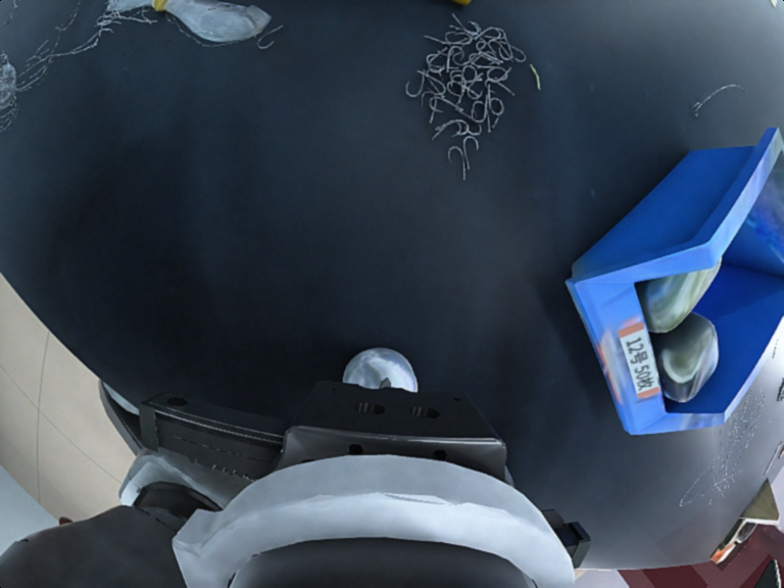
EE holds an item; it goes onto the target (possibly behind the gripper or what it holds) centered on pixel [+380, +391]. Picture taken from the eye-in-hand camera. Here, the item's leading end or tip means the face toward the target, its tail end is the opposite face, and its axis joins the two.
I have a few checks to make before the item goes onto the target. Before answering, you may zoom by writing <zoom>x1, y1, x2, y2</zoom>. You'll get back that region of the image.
<zoom>320, 290, 470, 440</zoom>
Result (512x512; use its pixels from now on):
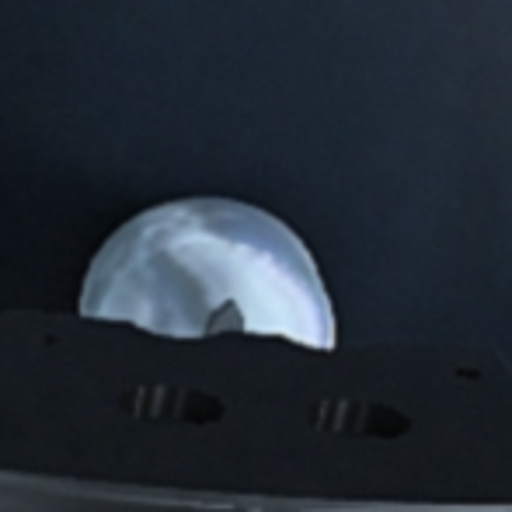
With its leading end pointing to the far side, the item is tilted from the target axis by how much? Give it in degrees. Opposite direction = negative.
1
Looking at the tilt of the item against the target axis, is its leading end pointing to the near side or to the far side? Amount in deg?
1 degree to the far side
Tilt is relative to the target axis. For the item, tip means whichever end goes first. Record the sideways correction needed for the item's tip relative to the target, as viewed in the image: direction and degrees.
Left, 7°
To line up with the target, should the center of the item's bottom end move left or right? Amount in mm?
0.6 mm left
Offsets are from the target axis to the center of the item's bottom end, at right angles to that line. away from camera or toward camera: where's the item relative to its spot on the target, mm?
toward camera, 2.5 mm
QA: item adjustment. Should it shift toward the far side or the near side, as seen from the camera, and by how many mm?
Far side, 2.5 mm
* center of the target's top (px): [208, 347]
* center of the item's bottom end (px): [215, 357]
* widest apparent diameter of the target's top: 249 px
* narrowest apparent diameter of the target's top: 214 px
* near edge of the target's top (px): [188, 235]
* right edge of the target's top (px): [331, 324]
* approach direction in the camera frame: [-0.12, -0.22, 0.97]
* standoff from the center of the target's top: 7.6 mm
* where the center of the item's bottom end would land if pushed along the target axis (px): [210, 331]
